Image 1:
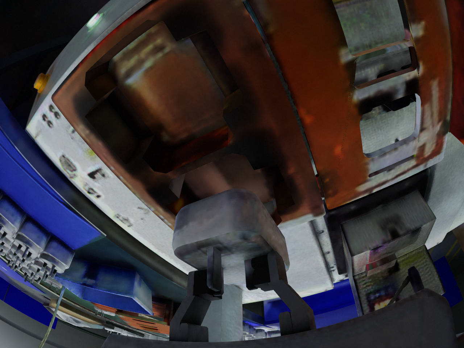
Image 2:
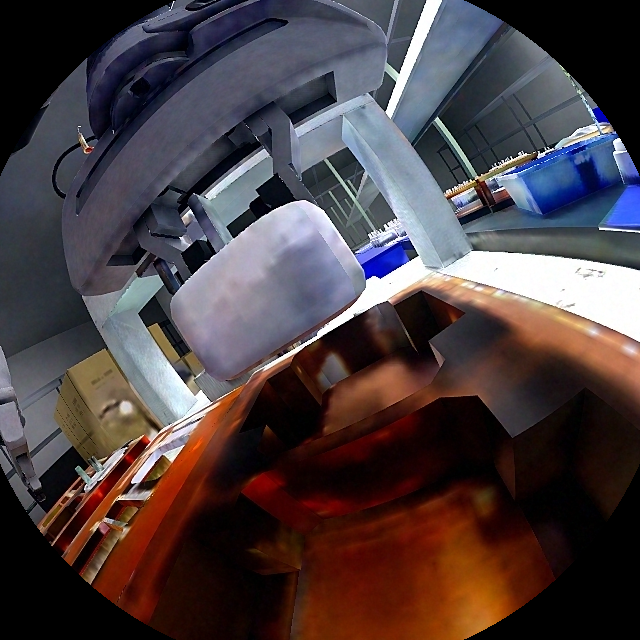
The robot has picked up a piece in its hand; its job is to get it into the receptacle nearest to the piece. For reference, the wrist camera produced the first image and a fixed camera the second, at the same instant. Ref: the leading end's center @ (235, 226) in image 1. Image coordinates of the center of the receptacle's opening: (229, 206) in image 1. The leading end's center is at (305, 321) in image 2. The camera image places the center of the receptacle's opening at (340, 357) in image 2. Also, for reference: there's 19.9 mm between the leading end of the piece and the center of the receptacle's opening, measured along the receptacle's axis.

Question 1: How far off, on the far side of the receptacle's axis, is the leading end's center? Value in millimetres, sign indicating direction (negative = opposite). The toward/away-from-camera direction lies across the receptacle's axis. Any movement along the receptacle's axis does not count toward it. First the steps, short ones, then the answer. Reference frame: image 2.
Image 2: leading end at (305, 321), receptacle at (340, 357)
Image 1: leading end at (235, 226), receptacle at (229, 206)
Let g be the gap along the axis, d the offset away from image 2's camera, and s the offset to the right in image 2
s ≈ -3.4 mm
In image 2 it looks 19.3 mm out along the axis: 0.93 g + 0.36 d + 0.01 s = 19.3
In image 1 it looks 4.1 mm across the axis (right is positive): 0.67 d - 0.74 s = 4.1
Solving: g = 19.9 mm, d = 2.4 mm
Answer: +2.4

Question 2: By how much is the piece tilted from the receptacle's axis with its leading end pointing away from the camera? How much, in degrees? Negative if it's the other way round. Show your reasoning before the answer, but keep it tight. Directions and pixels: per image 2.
Leading end at (305, 321)
50 mm back along its center line: (238, 218)
If it were straight, that would be at (235, 216)
The difference has a component of 2.9 px away from the camera
At about 0.81 px/mm, that's 2.9 / 0.81 = 3.6 mm
Its rear end leans asin(3.6 / 50) = 4° that way, so its leading end points towards the camera
Answer: -4
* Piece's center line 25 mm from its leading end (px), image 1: (237, 259)
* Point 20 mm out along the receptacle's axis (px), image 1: (229, 227)
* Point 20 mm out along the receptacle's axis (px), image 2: (312, 316)
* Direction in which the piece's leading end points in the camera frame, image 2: [0.55, 0.83, 0.12]
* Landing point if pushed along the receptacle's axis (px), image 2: (332, 360)
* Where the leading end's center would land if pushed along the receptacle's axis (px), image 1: (235, 205)

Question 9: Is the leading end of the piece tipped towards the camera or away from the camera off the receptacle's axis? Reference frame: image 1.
Towards

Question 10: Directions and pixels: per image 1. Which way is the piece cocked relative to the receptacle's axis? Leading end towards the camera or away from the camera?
Towards
